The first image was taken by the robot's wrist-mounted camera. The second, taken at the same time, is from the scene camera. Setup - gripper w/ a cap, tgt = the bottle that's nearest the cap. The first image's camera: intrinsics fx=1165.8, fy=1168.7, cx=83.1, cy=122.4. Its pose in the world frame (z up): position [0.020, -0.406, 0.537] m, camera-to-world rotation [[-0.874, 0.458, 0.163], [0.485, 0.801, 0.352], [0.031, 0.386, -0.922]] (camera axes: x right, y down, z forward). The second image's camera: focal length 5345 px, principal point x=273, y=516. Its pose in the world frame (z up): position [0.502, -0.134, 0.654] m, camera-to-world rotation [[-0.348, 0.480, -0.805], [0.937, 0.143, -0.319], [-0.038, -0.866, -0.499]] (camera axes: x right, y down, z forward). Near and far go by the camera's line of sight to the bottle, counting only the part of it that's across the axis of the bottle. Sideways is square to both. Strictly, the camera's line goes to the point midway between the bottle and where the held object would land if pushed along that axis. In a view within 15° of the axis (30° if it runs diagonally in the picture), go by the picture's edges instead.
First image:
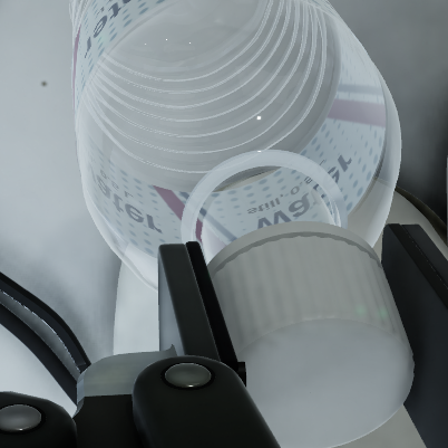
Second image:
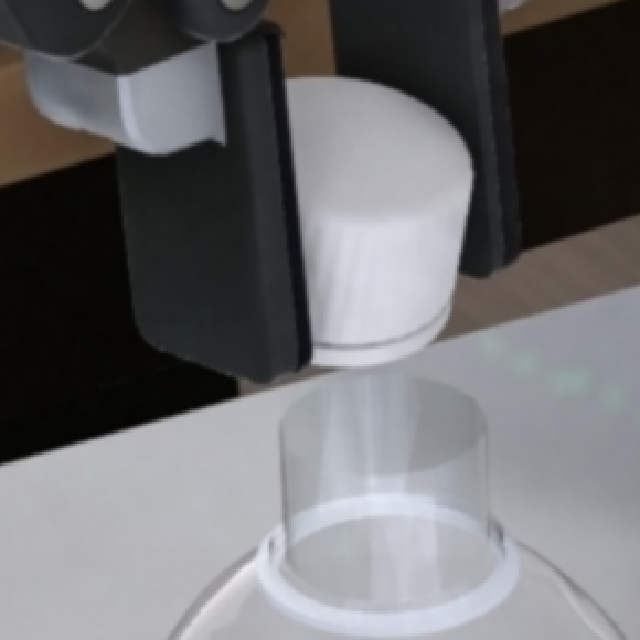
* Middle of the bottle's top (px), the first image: x=282, y=277
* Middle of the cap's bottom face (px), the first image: x=288, y=293
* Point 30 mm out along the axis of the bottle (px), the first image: x=323, y=391
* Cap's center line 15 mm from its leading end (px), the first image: x=310, y=372
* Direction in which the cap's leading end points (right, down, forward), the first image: [-0.05, -0.59, 0.80]
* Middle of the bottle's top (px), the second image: x=381, y=424
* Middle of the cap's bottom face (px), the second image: x=322, y=285
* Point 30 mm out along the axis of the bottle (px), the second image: x=373, y=171
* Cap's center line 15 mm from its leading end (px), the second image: x=342, y=171
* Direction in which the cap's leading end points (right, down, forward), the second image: [-0.13, 0.76, 0.63]
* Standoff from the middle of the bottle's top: 15.1 mm
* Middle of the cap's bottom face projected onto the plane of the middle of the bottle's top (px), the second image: x=326, y=410
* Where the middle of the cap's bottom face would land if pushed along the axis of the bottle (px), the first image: x=270, y=242

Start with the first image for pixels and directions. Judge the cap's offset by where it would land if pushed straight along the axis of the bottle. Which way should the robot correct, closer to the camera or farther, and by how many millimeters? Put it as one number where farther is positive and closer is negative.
+6.7 mm

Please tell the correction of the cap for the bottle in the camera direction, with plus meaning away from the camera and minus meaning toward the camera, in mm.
+6.7 mm

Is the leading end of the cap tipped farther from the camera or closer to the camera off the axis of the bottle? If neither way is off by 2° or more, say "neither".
Closer

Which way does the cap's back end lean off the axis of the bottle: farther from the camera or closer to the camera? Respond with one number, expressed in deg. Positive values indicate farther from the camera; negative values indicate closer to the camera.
13.2
